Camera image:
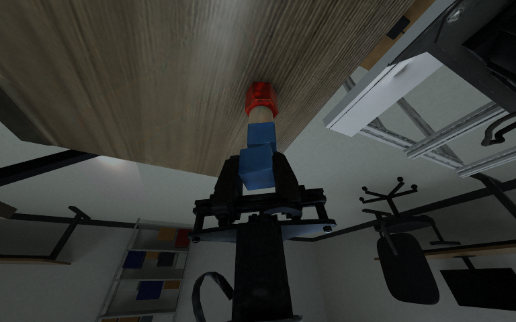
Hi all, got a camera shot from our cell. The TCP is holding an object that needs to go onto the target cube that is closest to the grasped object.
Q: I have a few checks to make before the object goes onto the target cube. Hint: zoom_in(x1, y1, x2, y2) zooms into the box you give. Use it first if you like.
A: zoom_in(200, 110, 300, 210)
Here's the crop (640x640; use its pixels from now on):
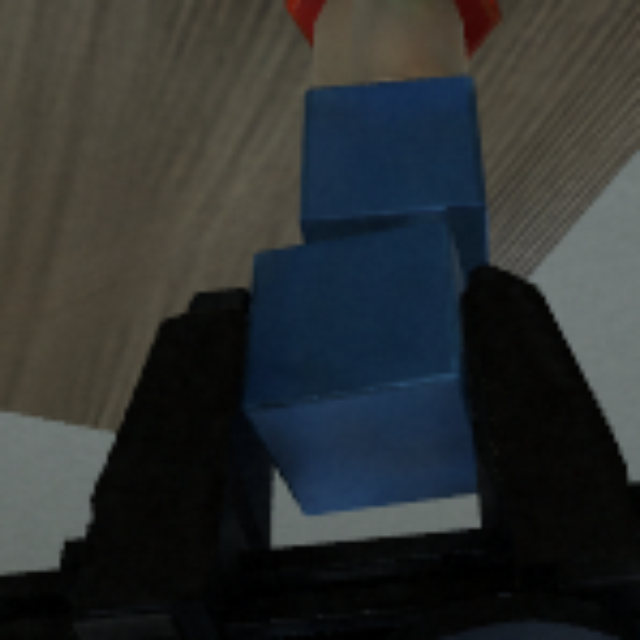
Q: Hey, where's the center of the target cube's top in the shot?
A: (399, 275)
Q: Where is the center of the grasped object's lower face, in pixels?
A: (371, 299)
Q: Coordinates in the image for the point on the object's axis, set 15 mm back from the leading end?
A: (373, 375)
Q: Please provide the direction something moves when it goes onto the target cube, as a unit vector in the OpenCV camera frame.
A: [-0.01, -0.81, 0.59]
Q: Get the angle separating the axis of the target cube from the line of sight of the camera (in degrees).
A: 51
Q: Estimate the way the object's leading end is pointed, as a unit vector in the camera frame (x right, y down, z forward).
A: [-0.01, -0.77, 0.64]
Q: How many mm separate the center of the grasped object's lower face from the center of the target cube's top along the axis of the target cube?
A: 3.7 mm
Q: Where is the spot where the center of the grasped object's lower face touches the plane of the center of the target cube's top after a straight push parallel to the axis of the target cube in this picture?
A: (371, 280)
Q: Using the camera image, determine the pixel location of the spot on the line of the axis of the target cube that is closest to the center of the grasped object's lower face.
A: (400, 293)
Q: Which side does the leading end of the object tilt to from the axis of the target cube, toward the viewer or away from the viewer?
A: away
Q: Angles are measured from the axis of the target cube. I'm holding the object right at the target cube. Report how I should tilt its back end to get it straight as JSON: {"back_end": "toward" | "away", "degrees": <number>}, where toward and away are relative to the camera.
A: {"back_end": "away", "degrees": 4}
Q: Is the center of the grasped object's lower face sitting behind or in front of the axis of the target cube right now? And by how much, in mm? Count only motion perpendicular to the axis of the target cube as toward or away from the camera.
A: 1.3 mm behind
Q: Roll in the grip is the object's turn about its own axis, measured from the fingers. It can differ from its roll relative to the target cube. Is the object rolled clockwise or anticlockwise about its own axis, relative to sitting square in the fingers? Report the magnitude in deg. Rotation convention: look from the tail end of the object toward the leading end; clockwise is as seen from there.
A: 7° anticlockwise
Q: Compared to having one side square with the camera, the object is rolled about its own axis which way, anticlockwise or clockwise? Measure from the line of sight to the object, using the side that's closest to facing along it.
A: anticlockwise
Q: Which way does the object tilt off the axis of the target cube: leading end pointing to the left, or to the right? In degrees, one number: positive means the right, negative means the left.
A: 0
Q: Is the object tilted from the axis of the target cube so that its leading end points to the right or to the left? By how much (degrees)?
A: 0°
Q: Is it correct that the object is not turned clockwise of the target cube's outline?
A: Yes
